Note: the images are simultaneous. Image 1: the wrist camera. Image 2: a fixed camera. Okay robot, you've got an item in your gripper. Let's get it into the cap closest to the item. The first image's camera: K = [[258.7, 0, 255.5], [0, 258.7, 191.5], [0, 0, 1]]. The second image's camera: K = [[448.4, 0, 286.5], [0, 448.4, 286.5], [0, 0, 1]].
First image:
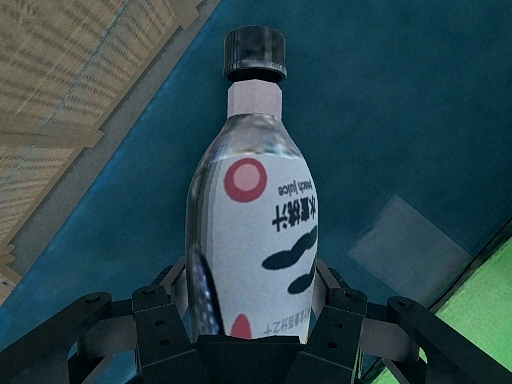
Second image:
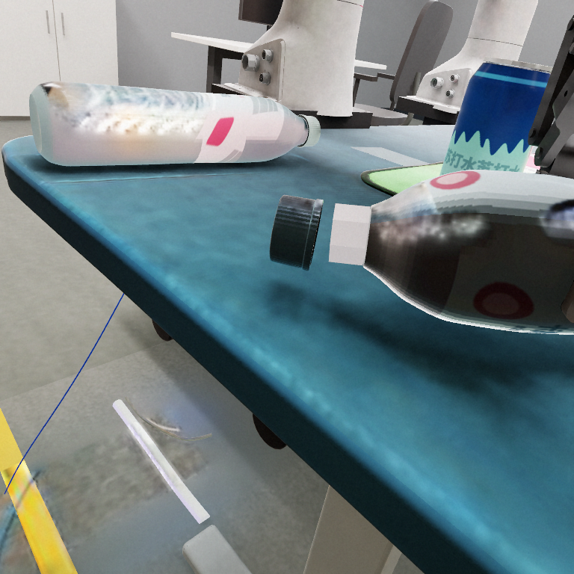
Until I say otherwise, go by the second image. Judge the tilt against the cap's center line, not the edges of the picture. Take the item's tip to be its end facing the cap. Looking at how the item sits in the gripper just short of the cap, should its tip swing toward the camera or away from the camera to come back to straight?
Its tip should swing 3° toward the camera.

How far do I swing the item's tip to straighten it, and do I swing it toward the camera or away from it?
3°, toward the camera

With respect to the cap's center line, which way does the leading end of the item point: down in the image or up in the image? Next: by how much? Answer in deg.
down, 5°

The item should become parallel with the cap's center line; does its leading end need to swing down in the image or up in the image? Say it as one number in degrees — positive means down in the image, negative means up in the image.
-5
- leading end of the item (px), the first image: (255, 90)
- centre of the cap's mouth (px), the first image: (254, 77)
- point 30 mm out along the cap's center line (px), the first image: (254, 135)
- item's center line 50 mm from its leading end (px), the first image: (253, 186)
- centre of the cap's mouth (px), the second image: (316, 236)
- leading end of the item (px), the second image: (332, 233)
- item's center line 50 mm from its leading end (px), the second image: (444, 245)
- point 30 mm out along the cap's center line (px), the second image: (380, 248)
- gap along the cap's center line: 7 mm
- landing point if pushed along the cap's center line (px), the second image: (317, 230)
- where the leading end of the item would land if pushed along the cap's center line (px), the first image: (255, 76)

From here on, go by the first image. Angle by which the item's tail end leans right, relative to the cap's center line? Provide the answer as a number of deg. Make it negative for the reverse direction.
-1
